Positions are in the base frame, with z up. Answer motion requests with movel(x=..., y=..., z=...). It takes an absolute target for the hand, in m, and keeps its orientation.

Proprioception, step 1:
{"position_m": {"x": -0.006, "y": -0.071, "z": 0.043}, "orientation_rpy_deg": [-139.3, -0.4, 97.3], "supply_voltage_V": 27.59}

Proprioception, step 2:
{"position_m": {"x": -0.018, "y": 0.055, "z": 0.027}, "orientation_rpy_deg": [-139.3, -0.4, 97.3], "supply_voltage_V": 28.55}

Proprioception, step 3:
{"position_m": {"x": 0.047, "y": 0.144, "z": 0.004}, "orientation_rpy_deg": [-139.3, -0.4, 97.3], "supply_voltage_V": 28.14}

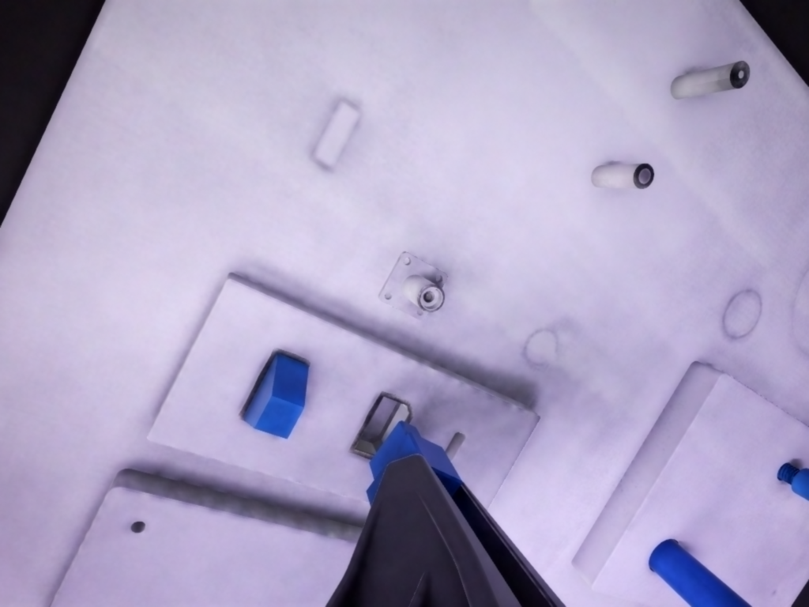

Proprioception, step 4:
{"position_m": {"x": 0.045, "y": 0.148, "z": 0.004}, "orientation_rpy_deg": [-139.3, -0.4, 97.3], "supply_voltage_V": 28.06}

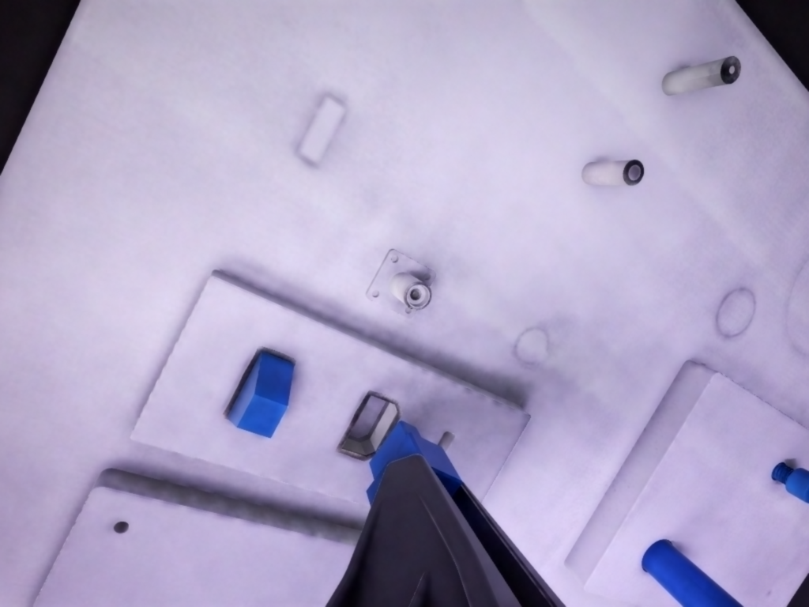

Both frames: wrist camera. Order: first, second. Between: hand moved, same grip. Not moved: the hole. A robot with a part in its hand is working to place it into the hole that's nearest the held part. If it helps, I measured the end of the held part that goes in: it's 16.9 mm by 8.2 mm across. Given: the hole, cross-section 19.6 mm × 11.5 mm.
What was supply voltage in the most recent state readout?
28.06 V

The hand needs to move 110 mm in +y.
movel(x=0.045, y=0.258, z=0.004)
